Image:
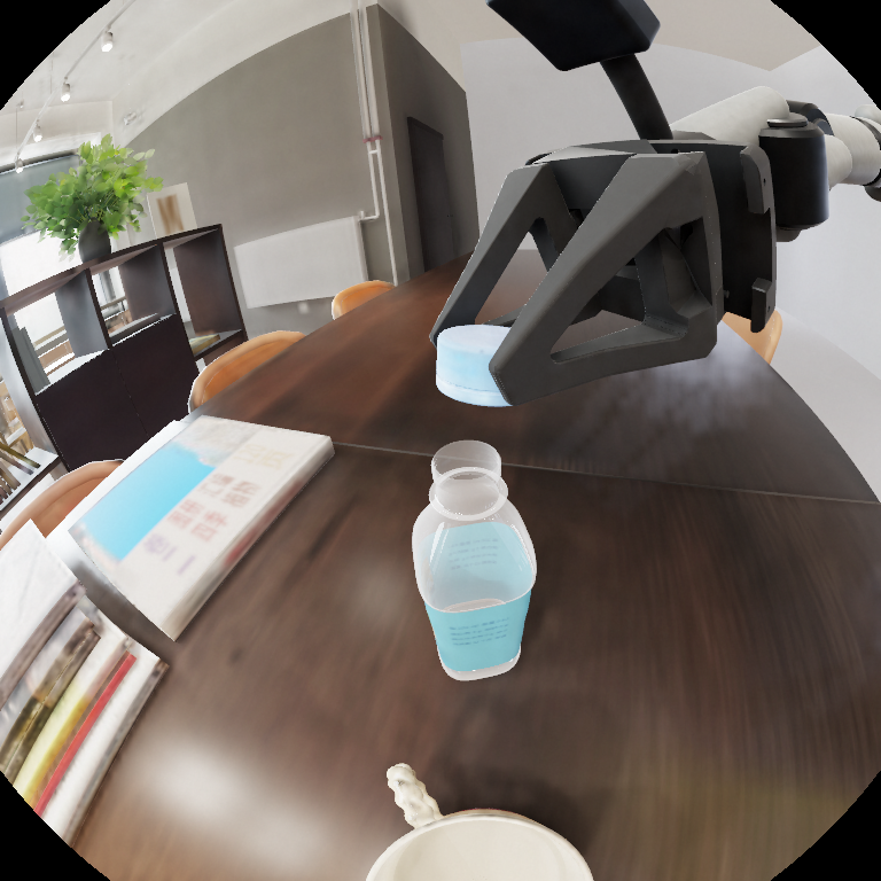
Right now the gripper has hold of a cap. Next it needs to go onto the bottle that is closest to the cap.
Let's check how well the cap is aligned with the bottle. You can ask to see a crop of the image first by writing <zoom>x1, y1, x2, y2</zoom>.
<zoom>340, 320, 640, 620</zoom>
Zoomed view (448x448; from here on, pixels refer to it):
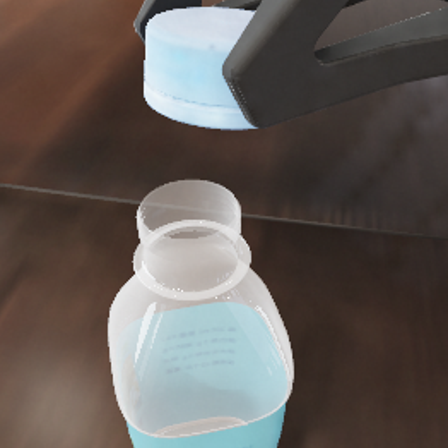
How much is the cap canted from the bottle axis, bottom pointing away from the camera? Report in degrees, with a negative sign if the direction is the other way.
-4
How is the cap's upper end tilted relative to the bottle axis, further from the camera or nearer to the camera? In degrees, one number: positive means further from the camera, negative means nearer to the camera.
4
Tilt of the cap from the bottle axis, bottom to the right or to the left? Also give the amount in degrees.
7° left
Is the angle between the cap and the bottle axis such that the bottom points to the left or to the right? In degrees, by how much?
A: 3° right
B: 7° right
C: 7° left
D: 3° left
C
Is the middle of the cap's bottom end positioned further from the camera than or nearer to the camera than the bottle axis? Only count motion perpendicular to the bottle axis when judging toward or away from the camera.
nearer
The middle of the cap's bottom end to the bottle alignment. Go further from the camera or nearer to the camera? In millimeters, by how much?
13.1 mm further
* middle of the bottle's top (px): (188, 209)
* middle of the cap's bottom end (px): (220, 98)
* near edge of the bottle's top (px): (188, 243)
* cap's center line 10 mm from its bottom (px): (224, 51)
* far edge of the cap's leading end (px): (215, 73)
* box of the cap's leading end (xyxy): [144, 73, 295, 130]
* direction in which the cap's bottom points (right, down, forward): [-0.02, 0.87, 0.50]
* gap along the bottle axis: 36.9 mm
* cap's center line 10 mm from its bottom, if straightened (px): (218, 52)
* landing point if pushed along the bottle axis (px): (225, 240)
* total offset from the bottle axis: 15.7 mm
